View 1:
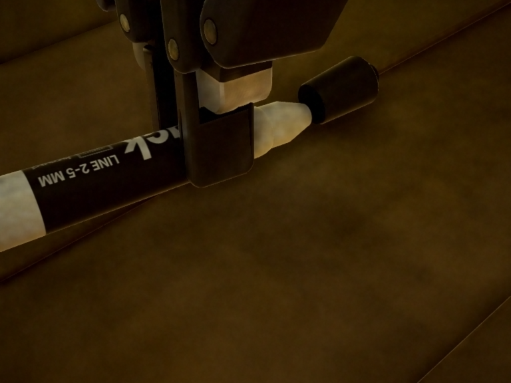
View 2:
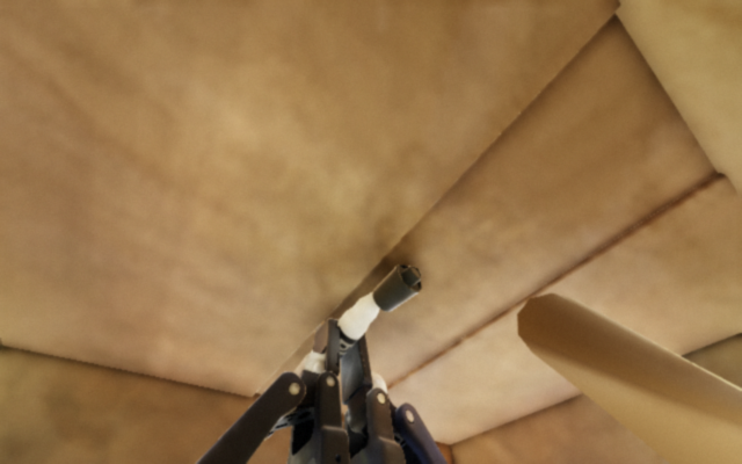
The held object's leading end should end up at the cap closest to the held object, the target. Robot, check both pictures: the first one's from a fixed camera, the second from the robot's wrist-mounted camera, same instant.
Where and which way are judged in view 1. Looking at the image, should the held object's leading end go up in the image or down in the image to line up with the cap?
up

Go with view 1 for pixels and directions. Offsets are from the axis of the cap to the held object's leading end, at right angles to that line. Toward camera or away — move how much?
3.2 mm toward the camera.

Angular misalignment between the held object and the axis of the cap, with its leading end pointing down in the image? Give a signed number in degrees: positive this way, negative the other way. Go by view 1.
7

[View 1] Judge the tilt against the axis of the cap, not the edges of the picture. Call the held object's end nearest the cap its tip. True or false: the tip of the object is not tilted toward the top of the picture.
True

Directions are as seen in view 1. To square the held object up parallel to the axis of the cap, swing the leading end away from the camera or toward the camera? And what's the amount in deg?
6° toward

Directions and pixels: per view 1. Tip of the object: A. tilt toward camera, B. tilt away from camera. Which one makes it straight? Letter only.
A
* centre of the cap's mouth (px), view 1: (312, 104)
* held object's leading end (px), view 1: (304, 114)
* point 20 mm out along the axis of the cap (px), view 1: (265, 127)
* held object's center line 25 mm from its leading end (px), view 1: (244, 134)
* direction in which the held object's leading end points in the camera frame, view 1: [0.82, -0.32, 0.47]
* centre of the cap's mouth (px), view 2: (382, 299)
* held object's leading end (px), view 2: (377, 296)
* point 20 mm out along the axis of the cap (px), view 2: (362, 317)
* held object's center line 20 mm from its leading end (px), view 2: (358, 318)
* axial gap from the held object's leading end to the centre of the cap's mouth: 2.7 mm
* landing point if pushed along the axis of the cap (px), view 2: (380, 294)
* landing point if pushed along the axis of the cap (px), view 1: (310, 111)
